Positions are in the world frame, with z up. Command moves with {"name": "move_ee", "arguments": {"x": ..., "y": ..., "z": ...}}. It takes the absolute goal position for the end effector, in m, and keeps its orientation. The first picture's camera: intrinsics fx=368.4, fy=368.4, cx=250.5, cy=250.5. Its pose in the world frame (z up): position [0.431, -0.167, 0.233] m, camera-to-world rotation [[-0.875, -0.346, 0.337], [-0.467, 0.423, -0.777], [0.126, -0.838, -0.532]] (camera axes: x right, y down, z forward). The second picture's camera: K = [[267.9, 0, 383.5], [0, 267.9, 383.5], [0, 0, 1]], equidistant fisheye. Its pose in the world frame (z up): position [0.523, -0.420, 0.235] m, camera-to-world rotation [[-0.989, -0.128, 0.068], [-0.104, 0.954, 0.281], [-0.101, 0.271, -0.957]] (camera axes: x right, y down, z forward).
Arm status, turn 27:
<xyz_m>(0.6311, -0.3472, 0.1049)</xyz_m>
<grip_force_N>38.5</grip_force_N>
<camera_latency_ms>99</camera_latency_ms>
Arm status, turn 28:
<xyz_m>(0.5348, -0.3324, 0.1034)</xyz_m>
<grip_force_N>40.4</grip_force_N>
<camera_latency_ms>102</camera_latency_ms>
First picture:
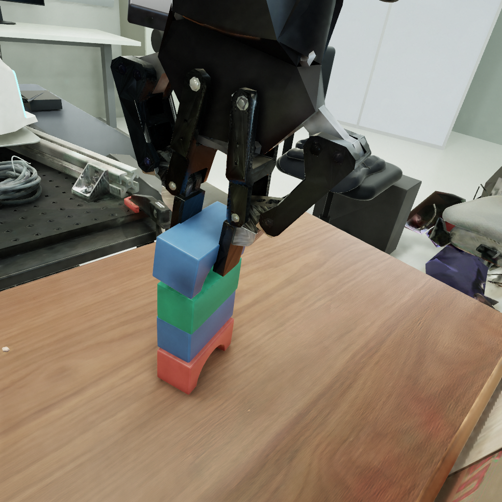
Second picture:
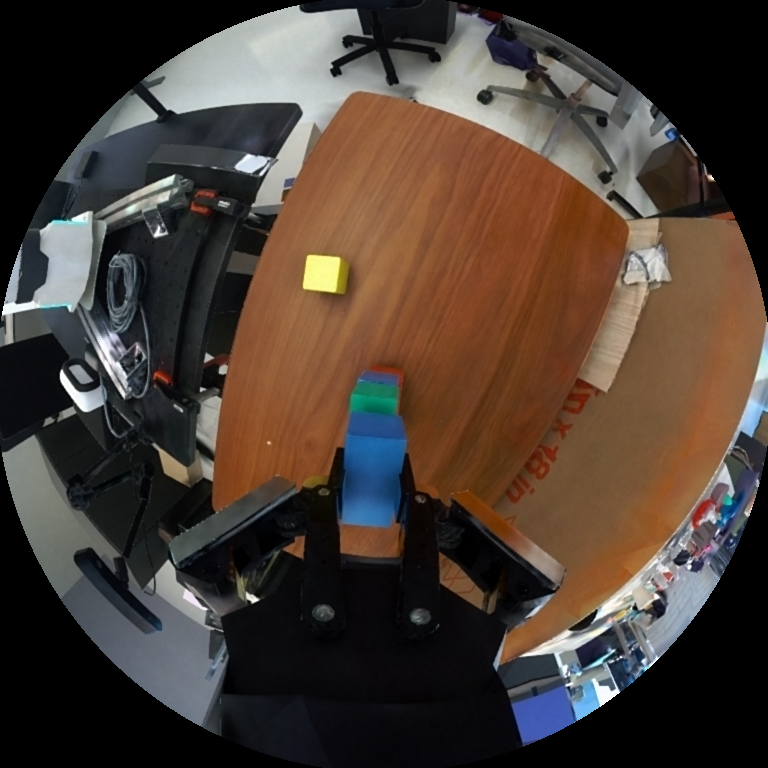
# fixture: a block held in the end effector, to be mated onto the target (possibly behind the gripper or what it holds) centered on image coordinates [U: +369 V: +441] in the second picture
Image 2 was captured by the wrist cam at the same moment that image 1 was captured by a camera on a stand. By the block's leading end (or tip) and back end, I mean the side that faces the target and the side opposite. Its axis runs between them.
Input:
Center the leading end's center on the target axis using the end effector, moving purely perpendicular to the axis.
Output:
{"name": "move_ee", "arguments": {"x": 0.5375, "y": -0.3387, "z": 0.1034}}
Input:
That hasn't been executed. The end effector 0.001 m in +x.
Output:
{"name": "move_ee", "arguments": {"x": 0.5358, "y": -0.3324, "z": 0.1034}}
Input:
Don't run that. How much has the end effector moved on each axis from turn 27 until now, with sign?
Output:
(-0.0963, 0.0148, -0.0015)
